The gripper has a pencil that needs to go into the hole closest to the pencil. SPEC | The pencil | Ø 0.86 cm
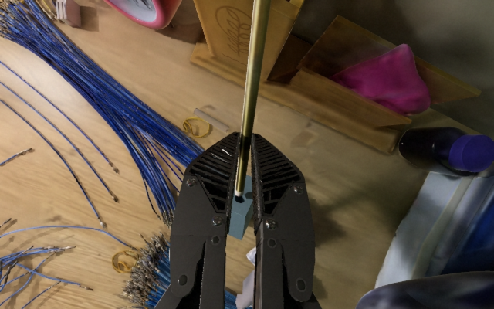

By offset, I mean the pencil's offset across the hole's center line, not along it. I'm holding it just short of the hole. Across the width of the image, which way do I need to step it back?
To the right.
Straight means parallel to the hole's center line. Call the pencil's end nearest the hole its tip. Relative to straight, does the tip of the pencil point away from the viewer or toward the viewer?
toward
